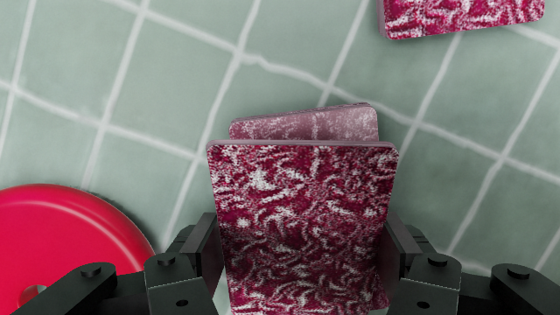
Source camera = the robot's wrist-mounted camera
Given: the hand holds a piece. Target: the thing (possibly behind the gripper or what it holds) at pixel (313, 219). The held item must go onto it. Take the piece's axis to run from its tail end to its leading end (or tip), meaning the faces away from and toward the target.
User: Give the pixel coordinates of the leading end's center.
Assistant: (299, 238)
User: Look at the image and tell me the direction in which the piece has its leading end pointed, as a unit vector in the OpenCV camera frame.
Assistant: [0.04, -0.59, 0.81]
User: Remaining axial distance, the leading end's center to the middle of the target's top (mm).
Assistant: 18.6 mm
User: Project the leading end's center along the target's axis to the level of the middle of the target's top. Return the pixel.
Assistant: (298, 219)
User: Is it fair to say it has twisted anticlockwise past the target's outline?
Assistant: No
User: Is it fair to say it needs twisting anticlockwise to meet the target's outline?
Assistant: Yes
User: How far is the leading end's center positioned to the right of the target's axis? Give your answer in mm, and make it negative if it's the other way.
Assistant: -6.0
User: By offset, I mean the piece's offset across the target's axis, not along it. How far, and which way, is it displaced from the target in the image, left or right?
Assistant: 6.0 mm left
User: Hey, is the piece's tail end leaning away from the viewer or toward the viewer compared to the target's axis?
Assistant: Away
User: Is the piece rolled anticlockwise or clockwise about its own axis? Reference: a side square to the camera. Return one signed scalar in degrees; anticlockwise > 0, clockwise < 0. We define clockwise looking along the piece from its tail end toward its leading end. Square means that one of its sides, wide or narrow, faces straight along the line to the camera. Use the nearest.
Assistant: 0
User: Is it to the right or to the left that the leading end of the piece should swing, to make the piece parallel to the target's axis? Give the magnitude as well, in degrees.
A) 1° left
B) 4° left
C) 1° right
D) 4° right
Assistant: B
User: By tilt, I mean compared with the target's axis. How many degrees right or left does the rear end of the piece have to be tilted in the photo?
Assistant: 4° right.
